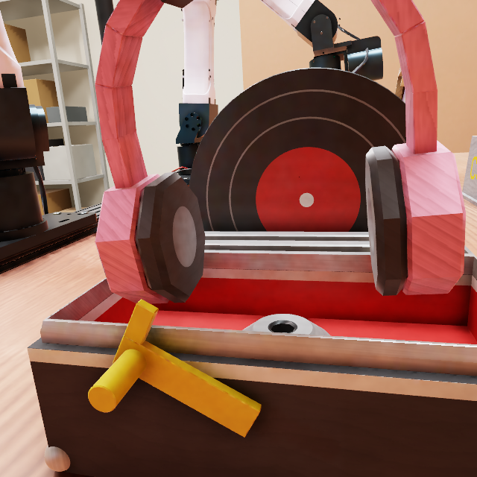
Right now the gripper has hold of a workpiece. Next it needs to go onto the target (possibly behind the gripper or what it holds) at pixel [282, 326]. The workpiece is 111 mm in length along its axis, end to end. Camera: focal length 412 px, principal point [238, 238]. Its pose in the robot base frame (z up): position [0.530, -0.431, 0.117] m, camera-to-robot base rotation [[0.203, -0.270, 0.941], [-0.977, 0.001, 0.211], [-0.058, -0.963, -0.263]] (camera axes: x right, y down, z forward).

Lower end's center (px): [280, 286]
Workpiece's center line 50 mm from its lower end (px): [260, 148]
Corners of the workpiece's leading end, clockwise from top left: [155, 278], [437, 264], [452, 296], [133, 306]
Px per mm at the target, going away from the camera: 1.3
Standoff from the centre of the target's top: 16.5 mm
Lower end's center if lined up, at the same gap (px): [281, 285]
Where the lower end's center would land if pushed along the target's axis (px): [282, 327]
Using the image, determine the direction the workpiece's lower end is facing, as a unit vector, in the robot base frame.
[0.13, -0.08, -0.99]
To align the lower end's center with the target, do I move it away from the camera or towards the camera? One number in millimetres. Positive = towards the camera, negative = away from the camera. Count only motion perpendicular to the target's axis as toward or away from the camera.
-0.4
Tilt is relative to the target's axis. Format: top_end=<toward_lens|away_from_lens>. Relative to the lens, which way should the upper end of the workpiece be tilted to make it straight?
top_end=away_from_lens
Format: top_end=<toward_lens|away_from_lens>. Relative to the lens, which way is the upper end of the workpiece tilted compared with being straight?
top_end=toward_lens
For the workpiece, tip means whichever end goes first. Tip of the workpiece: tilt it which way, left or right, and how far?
6° to the left
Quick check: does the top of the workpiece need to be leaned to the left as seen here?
No.
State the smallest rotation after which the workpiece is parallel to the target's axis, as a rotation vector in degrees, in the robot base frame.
[5, 8, 0]
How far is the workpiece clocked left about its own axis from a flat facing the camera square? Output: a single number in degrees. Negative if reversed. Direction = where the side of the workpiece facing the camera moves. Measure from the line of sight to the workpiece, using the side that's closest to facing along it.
+11
